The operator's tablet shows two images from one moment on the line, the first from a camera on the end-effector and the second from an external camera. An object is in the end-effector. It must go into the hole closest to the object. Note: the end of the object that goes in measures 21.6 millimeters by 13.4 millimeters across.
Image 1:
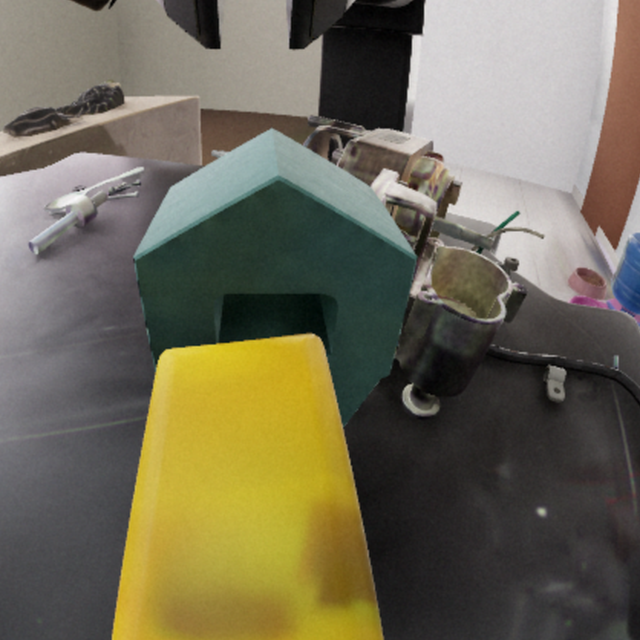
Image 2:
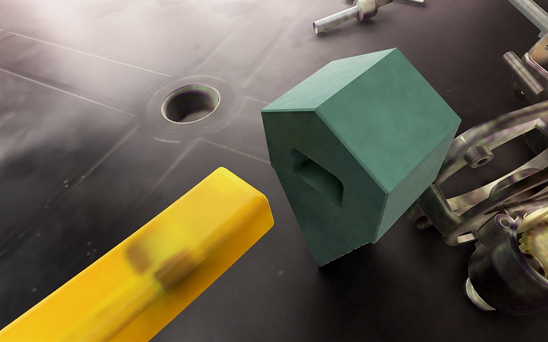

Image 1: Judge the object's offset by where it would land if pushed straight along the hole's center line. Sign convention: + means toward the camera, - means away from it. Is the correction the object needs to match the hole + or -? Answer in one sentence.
The correction is -.
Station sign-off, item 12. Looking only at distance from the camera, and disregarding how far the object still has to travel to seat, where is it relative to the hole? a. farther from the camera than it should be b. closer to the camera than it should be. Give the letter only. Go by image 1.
b
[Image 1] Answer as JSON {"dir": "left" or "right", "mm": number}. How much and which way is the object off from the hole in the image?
{"dir": "left", "mm": 4.7}
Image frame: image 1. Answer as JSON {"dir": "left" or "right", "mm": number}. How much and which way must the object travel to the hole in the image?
{"dir": "right", "mm": 4.7}
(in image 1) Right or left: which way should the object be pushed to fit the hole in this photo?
It should be pushed to the right.
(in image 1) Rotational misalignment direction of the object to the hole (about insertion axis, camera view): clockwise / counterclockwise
counterclockwise
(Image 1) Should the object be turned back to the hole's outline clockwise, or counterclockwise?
clockwise
